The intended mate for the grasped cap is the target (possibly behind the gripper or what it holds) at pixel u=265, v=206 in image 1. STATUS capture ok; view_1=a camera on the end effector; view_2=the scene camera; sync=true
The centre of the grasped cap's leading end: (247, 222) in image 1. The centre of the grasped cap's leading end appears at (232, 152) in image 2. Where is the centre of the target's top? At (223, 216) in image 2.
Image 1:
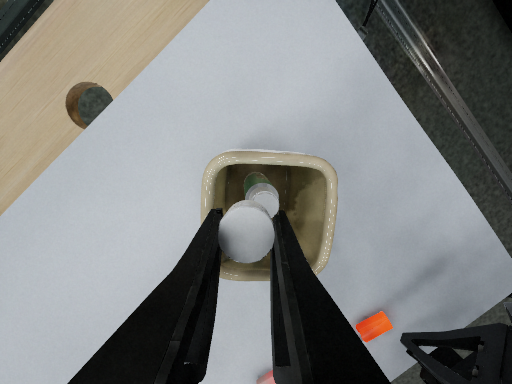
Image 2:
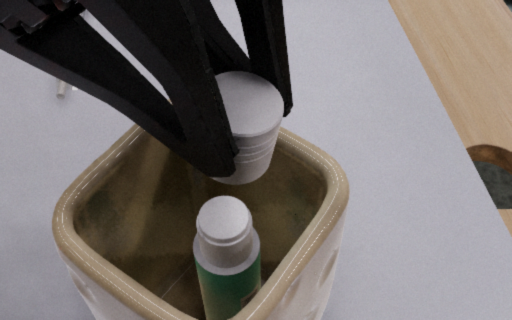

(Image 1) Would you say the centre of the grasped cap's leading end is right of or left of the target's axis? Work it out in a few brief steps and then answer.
Leading end at (247, 222), target at (265, 206)
Gap along the axis ≈ 20.2 mm
Pushed straight on, it lands at (246, 211)
Its miss has a component of 19.1 px left
Scale that way ≈ 1.57 px/mm
Offset = 19.1 / 1.57 = 12.2 mm
Answer: left
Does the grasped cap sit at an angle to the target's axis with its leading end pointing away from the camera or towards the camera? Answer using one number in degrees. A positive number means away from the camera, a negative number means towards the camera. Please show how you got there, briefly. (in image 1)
If it were straight, the grasped cap would be seen about 20° from end-on
It's seen about 12° from end-on
Its tail end leans 20 - 12 = 8° towards the camera, so its leading end points away from the camera
Answer: 8
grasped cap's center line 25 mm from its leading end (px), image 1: (246, 235)
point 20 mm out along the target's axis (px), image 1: (269, 216)
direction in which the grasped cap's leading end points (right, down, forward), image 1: [-0.02, -0.07, 1.00]
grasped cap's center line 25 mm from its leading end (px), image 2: (241, 101)
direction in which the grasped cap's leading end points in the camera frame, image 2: [-0.13, 0.59, 0.80]
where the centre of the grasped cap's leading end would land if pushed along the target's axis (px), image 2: (235, 188)
